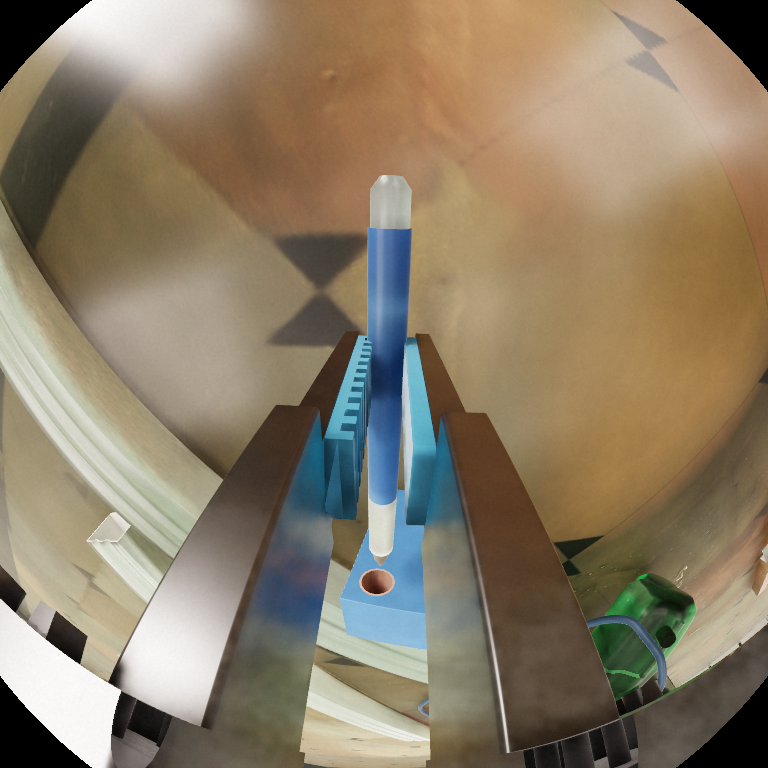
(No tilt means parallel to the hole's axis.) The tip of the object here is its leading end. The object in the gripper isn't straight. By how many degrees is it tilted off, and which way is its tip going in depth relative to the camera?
9.3°, tip away from the camera
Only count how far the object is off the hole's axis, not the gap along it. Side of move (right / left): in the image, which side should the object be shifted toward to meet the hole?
Left
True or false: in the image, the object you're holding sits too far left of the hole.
False
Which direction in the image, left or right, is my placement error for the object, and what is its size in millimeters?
Right, 1.9 mm
